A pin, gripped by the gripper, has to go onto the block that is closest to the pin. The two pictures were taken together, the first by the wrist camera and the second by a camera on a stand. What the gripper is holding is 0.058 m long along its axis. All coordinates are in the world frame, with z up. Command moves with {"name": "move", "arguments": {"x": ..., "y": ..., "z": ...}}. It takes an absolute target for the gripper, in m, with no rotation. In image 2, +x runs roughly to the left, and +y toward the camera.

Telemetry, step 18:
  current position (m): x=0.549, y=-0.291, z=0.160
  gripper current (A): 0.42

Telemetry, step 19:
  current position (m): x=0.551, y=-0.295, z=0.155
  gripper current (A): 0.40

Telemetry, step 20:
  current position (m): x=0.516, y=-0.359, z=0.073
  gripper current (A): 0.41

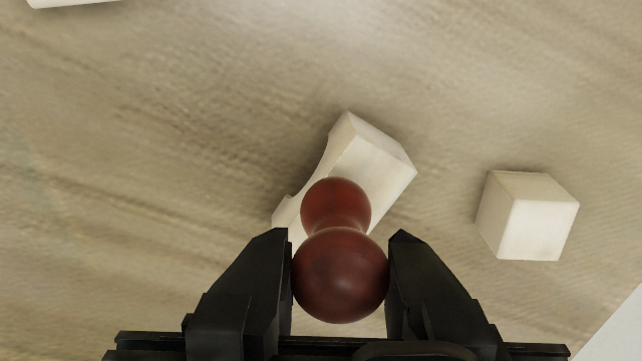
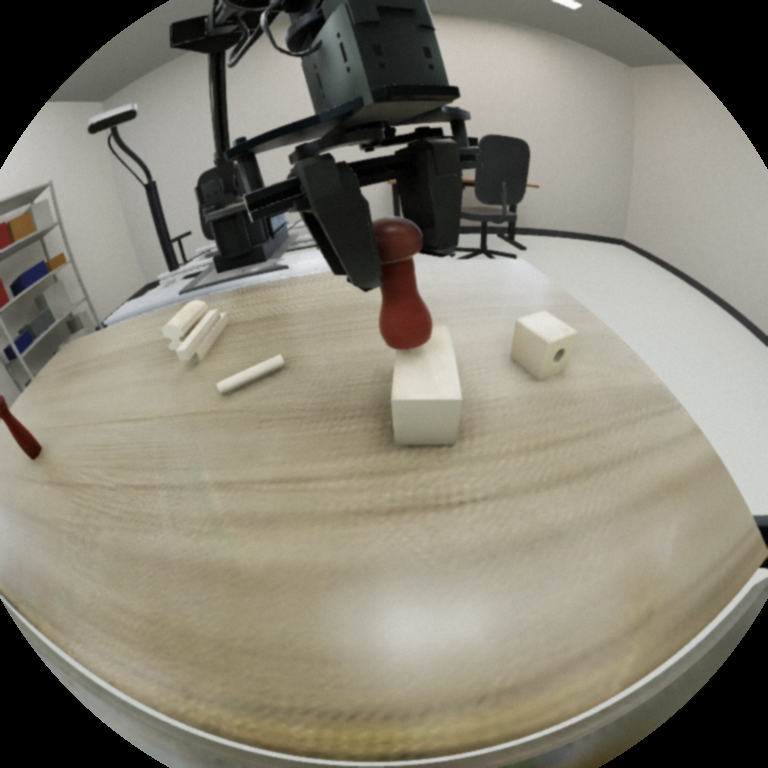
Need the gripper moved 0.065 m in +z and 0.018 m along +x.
{"name": "move", "arguments": {"x": 0.534, "y": -0.359, "z": 0.138}}
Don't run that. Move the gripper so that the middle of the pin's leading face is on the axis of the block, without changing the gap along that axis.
{"name": "move", "arguments": {"x": 0.508, "y": -0.354, "z": 0.073}}
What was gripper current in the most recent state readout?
0.41 A
